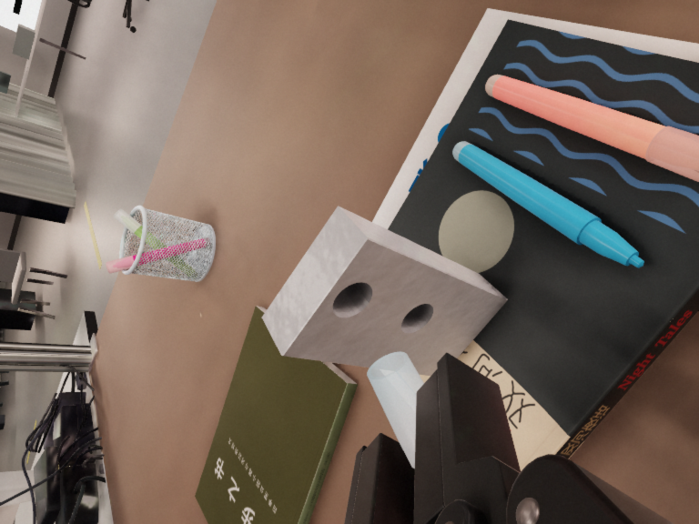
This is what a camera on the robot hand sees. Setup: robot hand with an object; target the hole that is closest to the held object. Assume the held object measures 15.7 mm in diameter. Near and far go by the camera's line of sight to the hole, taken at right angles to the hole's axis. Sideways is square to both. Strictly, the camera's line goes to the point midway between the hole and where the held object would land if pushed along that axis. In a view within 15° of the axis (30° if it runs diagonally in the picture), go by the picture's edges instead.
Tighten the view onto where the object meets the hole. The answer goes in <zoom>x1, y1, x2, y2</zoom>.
<zoom>250, 240, 460, 450</zoom>
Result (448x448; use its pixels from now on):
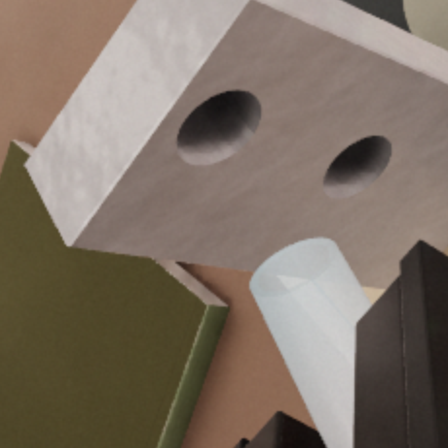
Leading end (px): (293,268)
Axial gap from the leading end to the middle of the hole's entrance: 3.17 cm
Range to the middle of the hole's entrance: 17.5 cm
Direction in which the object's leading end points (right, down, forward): [-0.39, -0.68, 0.63]
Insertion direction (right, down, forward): [-0.47, -0.57, 0.67]
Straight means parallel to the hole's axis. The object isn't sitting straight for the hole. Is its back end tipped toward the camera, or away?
Away
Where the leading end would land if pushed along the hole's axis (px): (201,140)
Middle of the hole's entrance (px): (219,128)
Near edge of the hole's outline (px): (201,103)
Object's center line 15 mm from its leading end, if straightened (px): (347,341)
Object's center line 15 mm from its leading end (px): (338,350)
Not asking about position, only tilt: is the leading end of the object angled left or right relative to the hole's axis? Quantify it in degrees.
Right, 7°
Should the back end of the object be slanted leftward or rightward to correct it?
It should be slanted rightward.
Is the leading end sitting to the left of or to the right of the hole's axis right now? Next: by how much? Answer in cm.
Left, 0.40 cm
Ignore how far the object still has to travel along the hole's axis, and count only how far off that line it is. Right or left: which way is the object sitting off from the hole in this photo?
left
